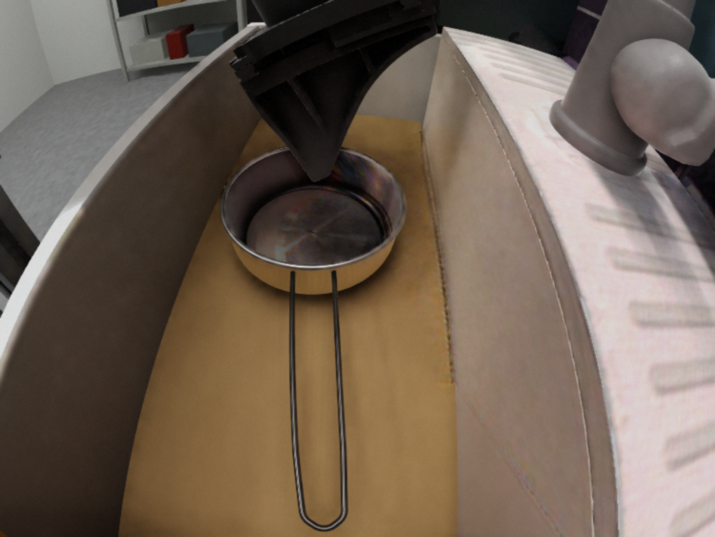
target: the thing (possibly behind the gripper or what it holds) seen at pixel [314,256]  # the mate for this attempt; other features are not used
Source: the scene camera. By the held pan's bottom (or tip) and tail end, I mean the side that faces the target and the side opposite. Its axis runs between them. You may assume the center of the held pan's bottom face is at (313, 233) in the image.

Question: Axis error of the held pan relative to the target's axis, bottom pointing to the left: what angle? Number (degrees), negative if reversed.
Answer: 2

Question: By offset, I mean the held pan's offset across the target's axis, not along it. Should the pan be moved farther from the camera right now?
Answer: No

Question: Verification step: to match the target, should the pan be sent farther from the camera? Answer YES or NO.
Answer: NO

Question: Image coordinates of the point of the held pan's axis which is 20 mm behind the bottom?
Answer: (313, 208)

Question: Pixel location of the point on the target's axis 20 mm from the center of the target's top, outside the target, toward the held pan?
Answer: (313, 232)

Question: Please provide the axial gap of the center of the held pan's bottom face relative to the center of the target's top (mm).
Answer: 2

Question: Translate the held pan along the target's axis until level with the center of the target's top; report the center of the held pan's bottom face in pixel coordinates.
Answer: (313, 236)

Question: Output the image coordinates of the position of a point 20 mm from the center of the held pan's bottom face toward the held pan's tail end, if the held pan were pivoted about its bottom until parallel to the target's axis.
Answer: (312, 209)
